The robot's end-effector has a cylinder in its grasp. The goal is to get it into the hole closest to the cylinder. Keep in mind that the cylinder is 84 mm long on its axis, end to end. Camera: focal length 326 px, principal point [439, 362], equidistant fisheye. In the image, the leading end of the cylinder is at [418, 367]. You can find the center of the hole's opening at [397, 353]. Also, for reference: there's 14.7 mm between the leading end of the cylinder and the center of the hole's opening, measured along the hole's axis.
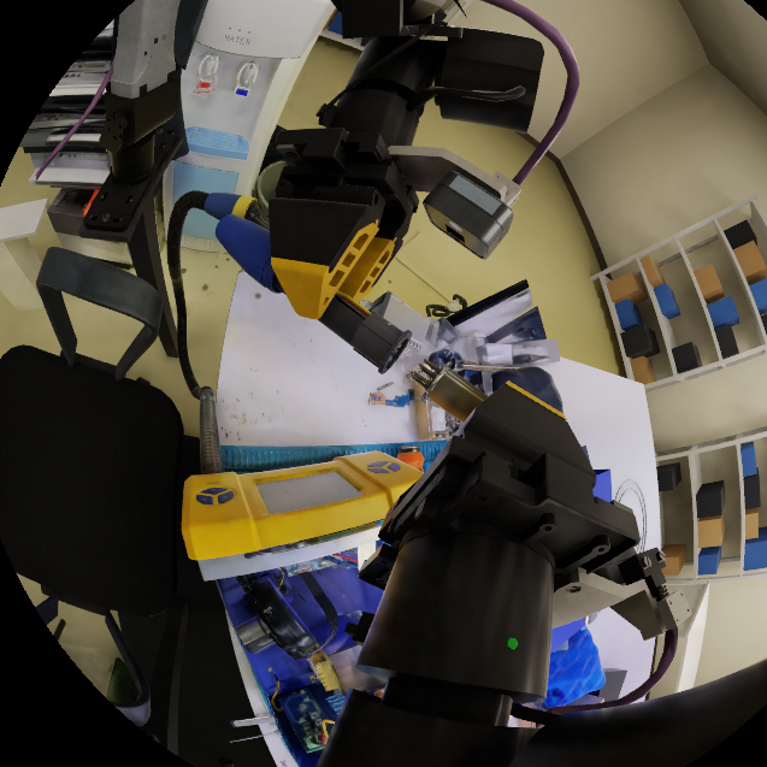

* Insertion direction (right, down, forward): [-0.81, -0.58, 0.03]
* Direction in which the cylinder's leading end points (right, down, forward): [-0.80, -0.58, 0.13]
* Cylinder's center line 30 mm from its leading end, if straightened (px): [461, 398]
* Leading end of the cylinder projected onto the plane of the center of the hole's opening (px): [398, 353]
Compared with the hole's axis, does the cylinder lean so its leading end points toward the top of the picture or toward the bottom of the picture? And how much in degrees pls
Up, 1 degree
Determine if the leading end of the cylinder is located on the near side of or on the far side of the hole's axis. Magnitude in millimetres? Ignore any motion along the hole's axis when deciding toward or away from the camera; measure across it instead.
Unclear from this view: probably between 13.0 mm to the near side and 7.0 mm to the far side. I'd look again from closer, or from another side.
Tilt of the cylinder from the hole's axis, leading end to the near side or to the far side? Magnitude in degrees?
Far side, 6 degrees
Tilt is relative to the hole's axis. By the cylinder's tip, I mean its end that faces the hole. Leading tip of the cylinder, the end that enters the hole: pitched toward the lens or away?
Away
